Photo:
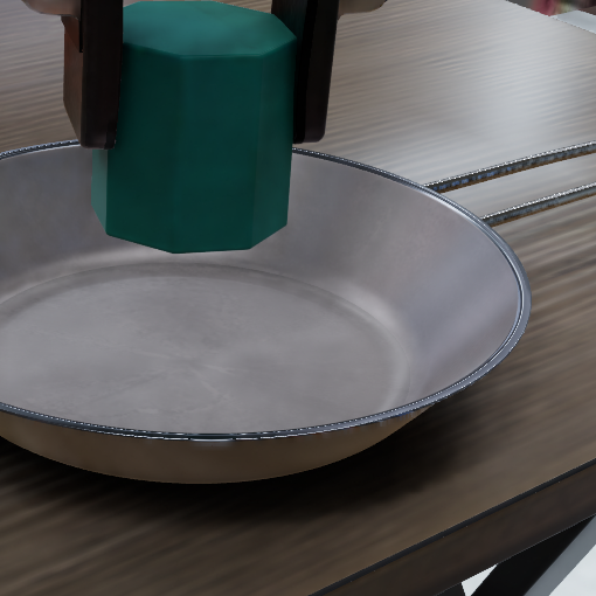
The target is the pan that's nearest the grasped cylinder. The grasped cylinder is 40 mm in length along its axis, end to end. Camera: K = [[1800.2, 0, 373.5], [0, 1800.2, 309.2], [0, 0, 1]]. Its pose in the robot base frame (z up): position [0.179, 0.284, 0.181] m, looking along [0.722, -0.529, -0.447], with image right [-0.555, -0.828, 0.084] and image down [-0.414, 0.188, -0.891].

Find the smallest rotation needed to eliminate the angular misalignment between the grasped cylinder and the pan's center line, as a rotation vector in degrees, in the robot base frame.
[-1, -1, 0]

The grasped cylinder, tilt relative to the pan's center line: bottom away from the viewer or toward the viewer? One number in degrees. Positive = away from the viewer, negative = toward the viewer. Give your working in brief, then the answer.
Bottom at (189, 216)
30 mm back along its center line: (195, 75)
If it were straight, that would be at (194, 76)
The difference has a component of 1.5 px away from the viewer
At about 1.72 px/mm, that's 1.5 / 1.72 = 0.9 mm
Its upper end leans asin(0.9 / 30) = 2° that way, so its bottom points toward the viewer
=> -2

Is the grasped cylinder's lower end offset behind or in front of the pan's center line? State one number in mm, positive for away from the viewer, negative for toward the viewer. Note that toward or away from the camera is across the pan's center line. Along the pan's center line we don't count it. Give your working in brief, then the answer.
Bottom at (189, 216), pan at (192, 263)
Gap along the axis ≈ 6.3 mm
Pushed straight in, it lands at (187, 245)
Its miss has a component of 18.4 px away from the viewer
Scale that way ≈ 2.1 px/mm
Offset = 18.4 / 2.1 = 8.8 mm
=> +8.8

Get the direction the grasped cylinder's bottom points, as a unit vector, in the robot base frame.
[-0.02, 0.02, -1.00]

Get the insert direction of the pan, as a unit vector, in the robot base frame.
[0.00, 0.00, -1.00]

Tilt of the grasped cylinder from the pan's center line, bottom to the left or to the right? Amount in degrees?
0°

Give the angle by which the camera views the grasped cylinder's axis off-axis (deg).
68°

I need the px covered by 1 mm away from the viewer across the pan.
2.1

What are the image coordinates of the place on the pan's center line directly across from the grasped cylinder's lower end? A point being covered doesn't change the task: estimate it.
(194, 235)
